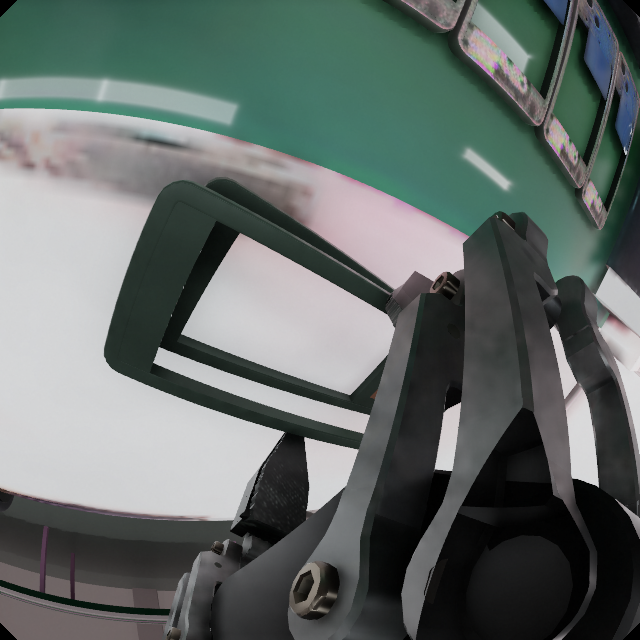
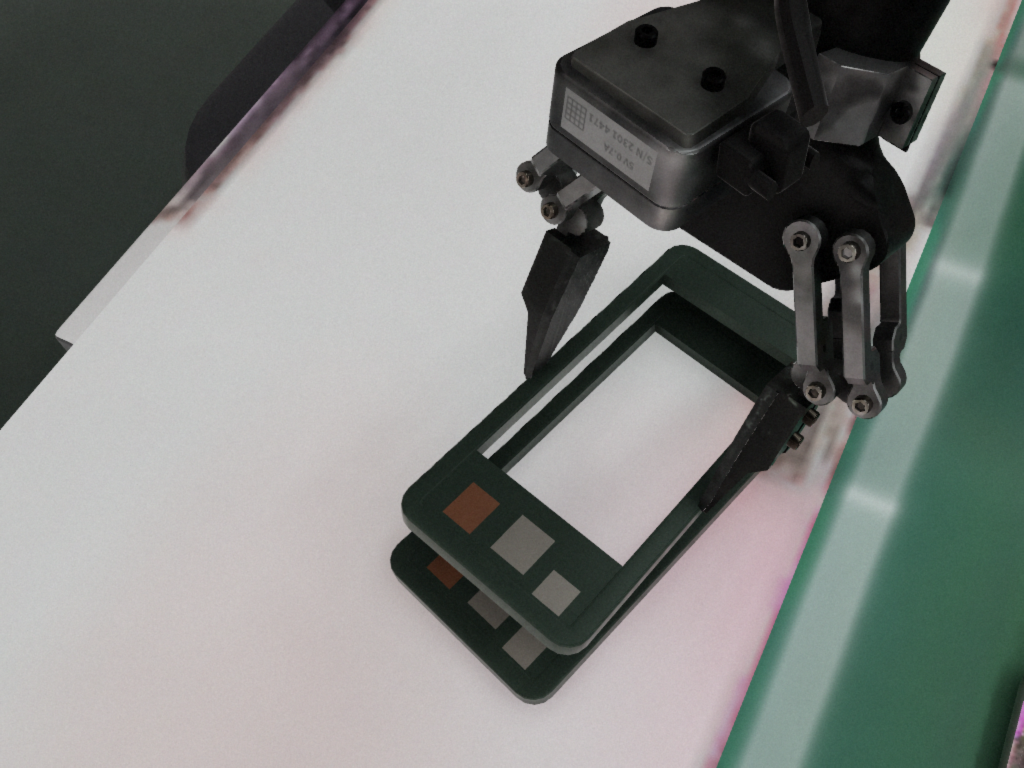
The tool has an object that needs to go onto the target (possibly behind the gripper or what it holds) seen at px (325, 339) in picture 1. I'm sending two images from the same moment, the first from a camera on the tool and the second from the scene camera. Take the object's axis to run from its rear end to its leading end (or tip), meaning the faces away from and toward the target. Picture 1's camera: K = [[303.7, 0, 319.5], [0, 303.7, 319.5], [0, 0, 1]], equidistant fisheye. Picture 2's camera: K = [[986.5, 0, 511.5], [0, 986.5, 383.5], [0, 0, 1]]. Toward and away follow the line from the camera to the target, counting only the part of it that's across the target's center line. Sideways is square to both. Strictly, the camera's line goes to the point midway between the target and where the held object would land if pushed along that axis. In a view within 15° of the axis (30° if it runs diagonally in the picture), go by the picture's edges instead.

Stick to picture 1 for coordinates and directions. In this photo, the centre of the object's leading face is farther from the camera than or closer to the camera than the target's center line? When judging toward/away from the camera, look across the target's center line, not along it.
closer
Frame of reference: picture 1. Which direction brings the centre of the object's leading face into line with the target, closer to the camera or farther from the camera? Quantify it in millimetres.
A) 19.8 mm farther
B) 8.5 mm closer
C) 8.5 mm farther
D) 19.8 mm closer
C
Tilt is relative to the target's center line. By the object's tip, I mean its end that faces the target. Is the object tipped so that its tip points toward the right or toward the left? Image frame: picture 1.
Its tip points toward the right.
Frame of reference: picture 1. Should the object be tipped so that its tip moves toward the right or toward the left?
Its tip should move toward the left.
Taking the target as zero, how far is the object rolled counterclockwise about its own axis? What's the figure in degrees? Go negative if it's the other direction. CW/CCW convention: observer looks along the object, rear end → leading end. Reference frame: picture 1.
3
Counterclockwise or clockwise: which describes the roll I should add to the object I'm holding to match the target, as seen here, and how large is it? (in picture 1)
Clockwise, 3°.
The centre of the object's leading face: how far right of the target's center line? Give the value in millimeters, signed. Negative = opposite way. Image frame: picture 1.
-6.1
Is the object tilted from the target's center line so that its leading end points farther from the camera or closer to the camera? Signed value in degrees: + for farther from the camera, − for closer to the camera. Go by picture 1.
8
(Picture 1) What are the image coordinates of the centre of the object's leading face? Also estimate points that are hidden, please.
[321, 360]
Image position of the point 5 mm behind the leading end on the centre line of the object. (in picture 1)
[324, 366]
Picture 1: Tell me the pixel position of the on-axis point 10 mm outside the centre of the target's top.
[332, 351]
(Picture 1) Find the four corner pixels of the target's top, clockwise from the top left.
[214, 168], [456, 337], [378, 418], [128, 336]
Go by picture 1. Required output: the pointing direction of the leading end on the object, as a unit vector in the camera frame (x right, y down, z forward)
[-0.23, -0.45, 0.86]
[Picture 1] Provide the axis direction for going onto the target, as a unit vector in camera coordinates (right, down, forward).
[-0.31, -0.54, 0.78]
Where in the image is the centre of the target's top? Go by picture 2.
[612, 472]
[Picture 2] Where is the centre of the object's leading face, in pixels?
[631, 427]
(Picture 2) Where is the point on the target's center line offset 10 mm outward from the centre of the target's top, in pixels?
[613, 460]
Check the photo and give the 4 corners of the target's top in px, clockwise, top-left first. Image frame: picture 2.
[378, 559], [675, 281], [832, 390], [533, 712]
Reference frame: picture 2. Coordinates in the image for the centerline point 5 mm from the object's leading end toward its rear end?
[633, 419]
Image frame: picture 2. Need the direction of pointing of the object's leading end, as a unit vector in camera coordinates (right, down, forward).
[-0.06, 0.57, 0.82]
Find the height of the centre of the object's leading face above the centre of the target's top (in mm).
19.6
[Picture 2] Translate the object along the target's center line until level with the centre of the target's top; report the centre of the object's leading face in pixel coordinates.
[629, 452]
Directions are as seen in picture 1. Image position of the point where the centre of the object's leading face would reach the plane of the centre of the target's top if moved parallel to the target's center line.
[308, 333]
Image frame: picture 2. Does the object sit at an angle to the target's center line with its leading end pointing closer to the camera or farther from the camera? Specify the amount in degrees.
5 degrees closer
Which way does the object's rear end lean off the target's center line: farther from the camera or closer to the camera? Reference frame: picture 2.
farther
